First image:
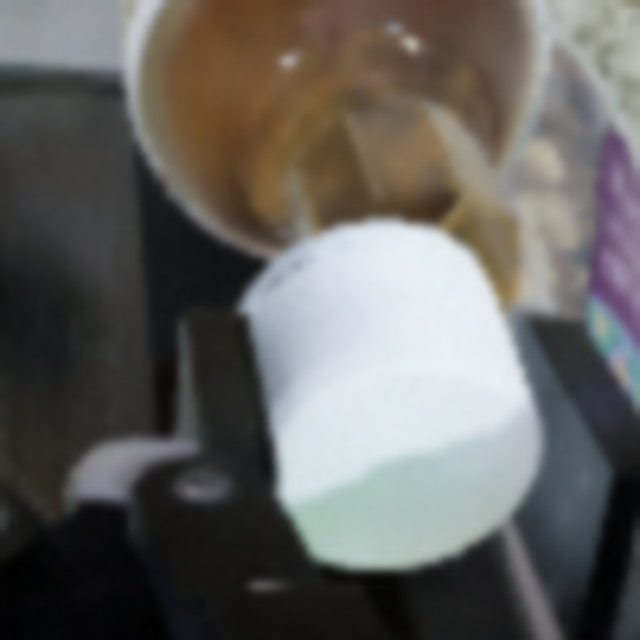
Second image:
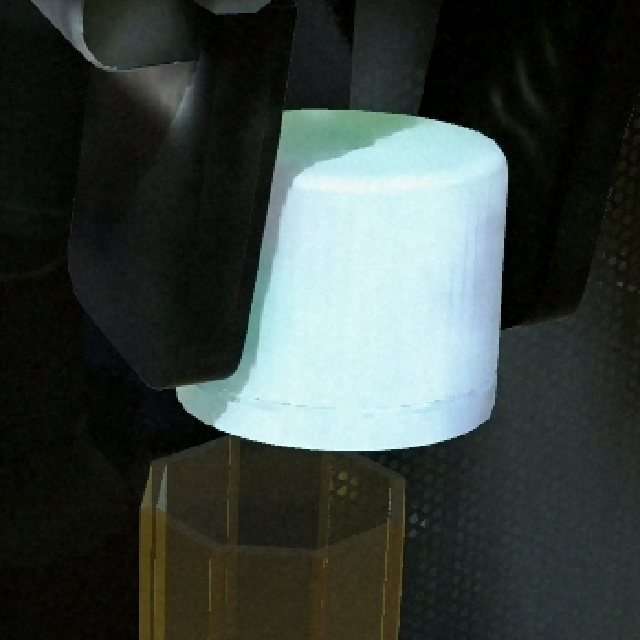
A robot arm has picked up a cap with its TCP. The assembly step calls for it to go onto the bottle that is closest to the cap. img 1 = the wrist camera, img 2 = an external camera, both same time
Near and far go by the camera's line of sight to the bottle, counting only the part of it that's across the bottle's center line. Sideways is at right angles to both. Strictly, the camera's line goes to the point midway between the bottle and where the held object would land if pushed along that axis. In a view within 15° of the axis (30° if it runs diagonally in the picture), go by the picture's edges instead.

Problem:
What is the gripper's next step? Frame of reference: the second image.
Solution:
Swing the cap's rear end 5.3° to the near side, pivoting on its leading end. Shift the cap 5.2 mm left and 6.7 mm to the near side. Then guide it straight on.
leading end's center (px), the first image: (364, 330)
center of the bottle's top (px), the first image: (422, 275)
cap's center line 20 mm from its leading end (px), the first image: (386, 451)
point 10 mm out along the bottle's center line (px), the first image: (440, 323)
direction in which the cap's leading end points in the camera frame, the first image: [0.04, -0.56, 0.83]
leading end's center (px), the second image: (333, 395)
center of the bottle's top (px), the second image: (274, 492)
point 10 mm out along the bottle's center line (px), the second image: (277, 394)
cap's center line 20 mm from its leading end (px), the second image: (341, 189)
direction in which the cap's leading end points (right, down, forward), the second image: [0.00, 0.96, 0.30]
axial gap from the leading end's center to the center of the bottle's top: 7.1 mm
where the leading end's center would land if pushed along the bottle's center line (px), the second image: (330, 463)
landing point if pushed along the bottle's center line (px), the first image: (354, 296)
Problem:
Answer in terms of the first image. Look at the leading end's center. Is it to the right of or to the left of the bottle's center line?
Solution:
left
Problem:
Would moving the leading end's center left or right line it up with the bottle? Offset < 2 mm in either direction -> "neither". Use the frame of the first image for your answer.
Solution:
right
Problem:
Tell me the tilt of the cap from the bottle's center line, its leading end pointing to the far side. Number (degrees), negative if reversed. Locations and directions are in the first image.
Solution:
-3.2
